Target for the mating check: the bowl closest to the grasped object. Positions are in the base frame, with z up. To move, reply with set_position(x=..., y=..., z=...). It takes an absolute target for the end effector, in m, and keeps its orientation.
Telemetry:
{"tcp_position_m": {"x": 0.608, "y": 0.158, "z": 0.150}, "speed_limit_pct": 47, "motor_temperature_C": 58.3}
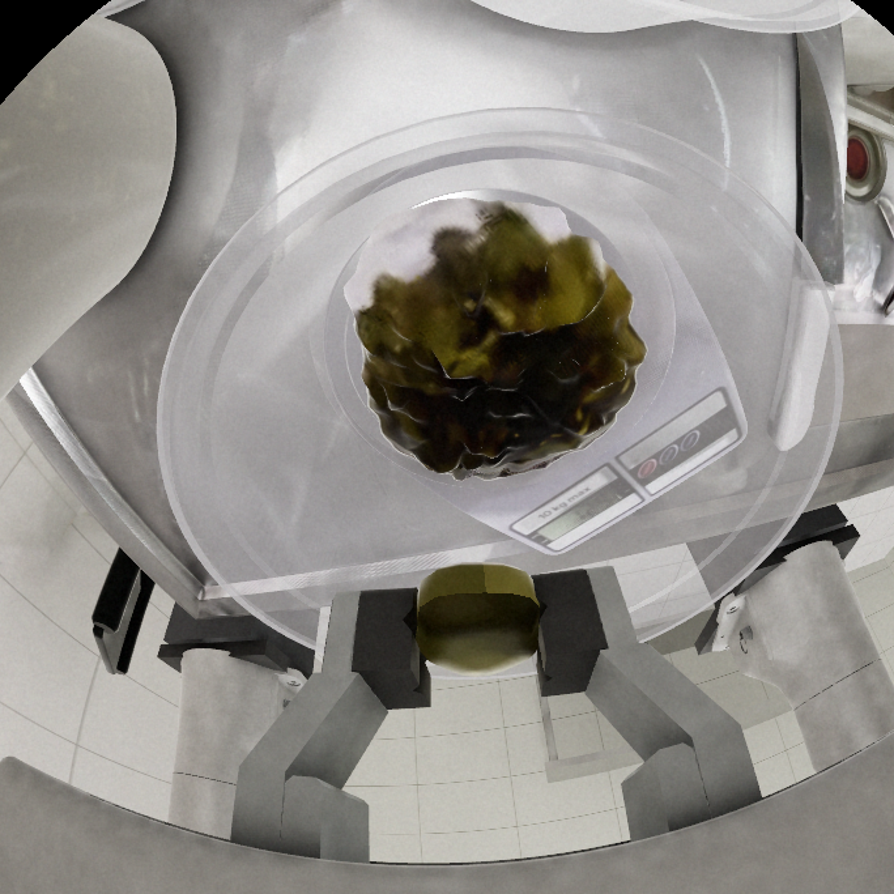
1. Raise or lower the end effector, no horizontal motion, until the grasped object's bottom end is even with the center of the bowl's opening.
set_position(x=0.608, y=0.158, z=0.136)
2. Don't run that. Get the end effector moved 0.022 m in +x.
set_position(x=0.630, y=0.158, z=0.150)
